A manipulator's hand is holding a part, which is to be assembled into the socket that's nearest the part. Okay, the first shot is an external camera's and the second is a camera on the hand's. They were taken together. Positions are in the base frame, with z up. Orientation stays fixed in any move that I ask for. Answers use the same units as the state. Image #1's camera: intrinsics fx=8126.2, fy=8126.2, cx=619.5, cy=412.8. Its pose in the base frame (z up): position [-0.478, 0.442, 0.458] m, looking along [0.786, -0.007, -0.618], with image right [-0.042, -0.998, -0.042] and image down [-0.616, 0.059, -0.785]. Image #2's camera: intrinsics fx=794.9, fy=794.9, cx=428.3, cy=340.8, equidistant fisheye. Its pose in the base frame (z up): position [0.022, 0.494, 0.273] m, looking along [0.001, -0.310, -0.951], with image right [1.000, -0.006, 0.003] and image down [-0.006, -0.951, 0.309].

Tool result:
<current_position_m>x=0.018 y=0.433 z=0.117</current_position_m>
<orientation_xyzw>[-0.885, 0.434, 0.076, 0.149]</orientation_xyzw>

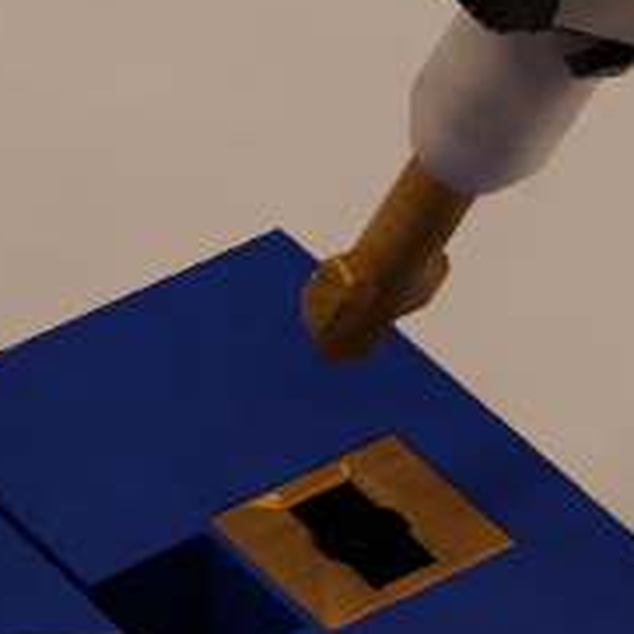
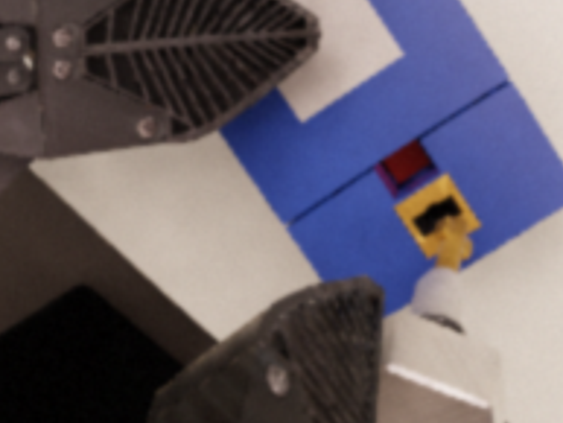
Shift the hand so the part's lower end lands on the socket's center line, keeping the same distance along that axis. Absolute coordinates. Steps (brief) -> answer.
Now at x=0.018 y=0.433 z=0.117
Move by x=-0.005 y=-0.001 z=0.000
x: 0.018 - 0.005 = 0.013
y: 0.433 - 0.001 = 0.432
z: 0.117 + 0.000 = 0.117
Final answer: x=0.013 y=0.432 z=0.117

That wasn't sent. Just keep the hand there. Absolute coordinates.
x=0.018 y=0.433 z=0.117
